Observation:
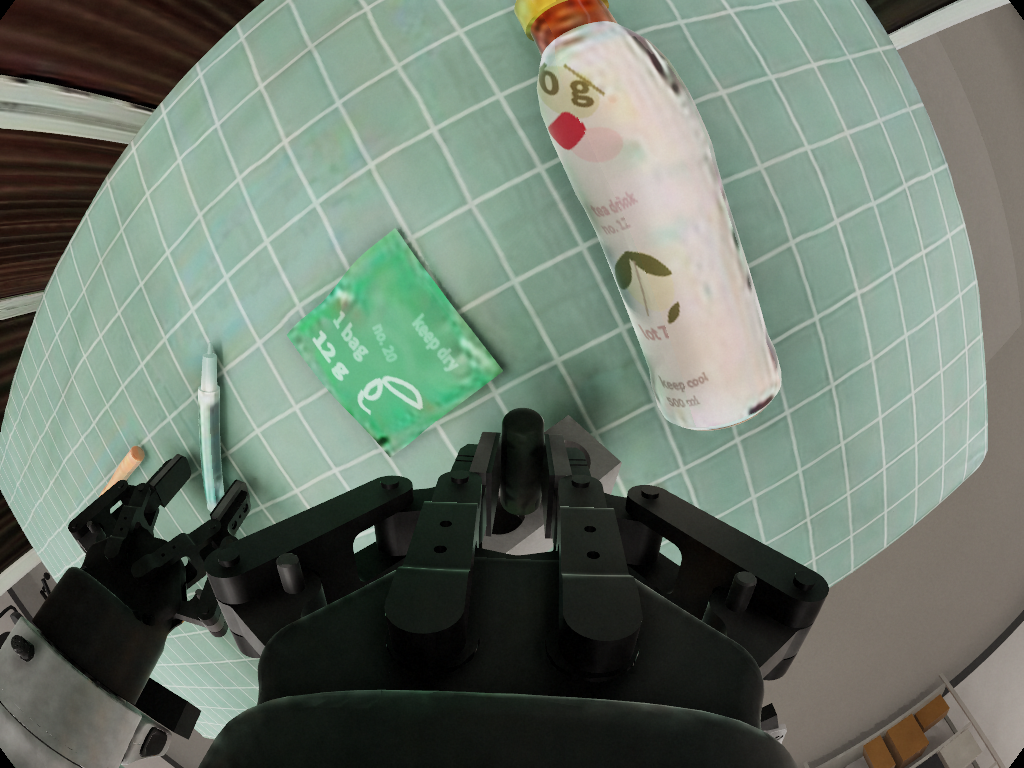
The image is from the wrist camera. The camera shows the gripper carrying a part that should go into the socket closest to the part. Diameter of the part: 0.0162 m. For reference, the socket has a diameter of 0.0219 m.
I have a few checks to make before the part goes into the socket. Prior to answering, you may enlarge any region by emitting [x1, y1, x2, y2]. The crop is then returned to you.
[410, 370, 590, 550]
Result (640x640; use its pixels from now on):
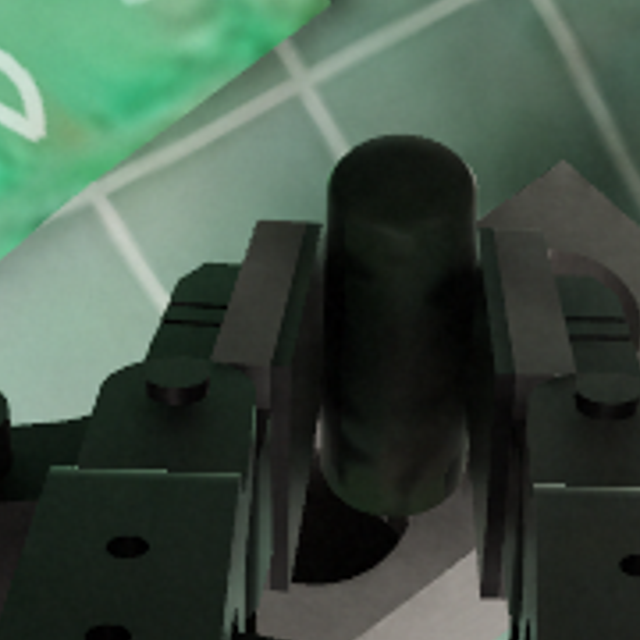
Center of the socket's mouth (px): (317, 497)
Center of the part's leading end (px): (393, 459)
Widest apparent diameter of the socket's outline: 192 px
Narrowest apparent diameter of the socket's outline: 170 px
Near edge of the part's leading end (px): (400, 517)
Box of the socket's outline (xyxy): [221, 413, 413, 585]
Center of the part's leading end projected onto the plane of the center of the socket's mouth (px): (394, 482)
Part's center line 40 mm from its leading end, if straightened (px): (387, 261)
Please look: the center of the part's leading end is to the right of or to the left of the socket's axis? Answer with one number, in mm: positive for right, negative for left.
9
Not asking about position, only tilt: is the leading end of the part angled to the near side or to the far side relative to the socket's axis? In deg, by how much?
Near side, 12°
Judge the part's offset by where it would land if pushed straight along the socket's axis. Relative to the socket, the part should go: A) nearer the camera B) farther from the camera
A
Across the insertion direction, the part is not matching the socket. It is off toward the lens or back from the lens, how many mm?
Back from the lens, 1 mm.
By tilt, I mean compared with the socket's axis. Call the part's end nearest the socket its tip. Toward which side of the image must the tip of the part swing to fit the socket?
Right
